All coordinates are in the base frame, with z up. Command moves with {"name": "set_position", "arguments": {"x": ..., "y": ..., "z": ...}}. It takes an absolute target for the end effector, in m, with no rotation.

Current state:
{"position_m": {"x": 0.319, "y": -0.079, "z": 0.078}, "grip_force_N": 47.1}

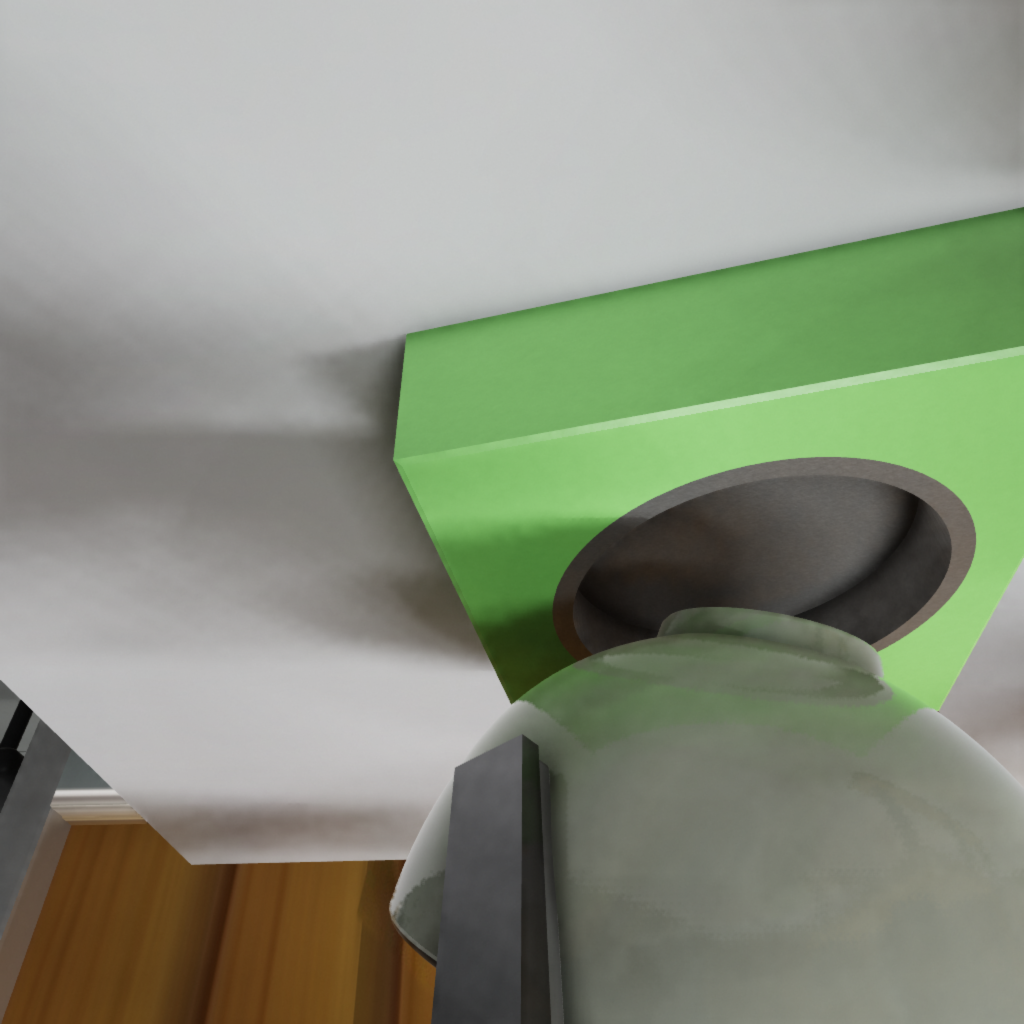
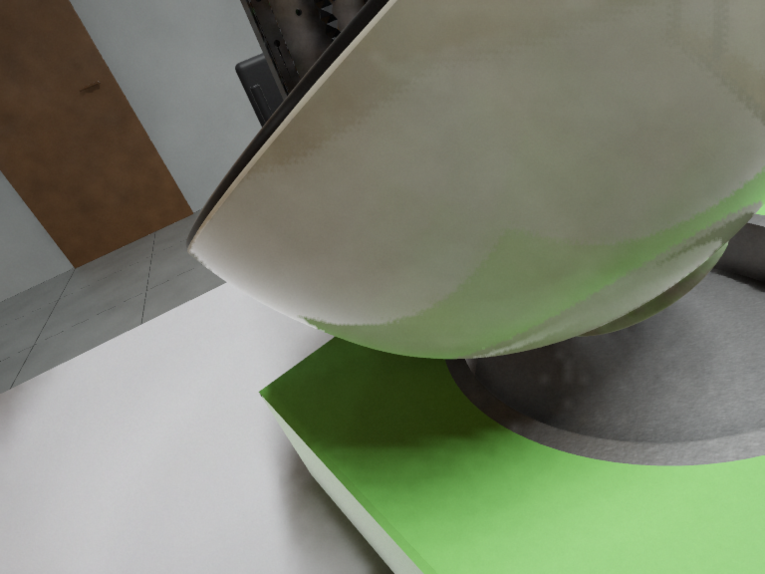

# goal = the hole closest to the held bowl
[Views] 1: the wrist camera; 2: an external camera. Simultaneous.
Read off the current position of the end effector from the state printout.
{"x": 0.319, "y": -0.079, "z": 0.078}
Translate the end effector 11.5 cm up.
{"name": "set_position", "arguments": {"x": 0.319, "y": -0.079, "z": 0.193}}
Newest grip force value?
47.1 N
